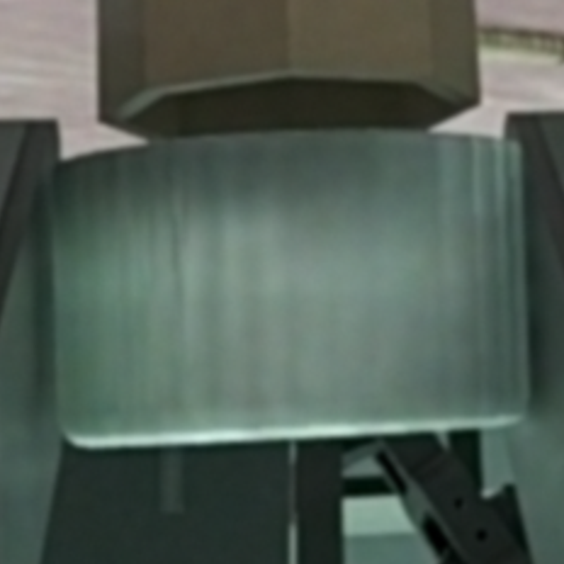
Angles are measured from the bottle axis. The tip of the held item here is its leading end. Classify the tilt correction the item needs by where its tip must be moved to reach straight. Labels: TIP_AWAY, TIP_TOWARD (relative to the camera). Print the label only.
TIP_AWAY

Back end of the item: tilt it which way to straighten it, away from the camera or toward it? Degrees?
Toward the camera, 5.2°

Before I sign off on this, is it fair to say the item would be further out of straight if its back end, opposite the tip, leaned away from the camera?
Yes
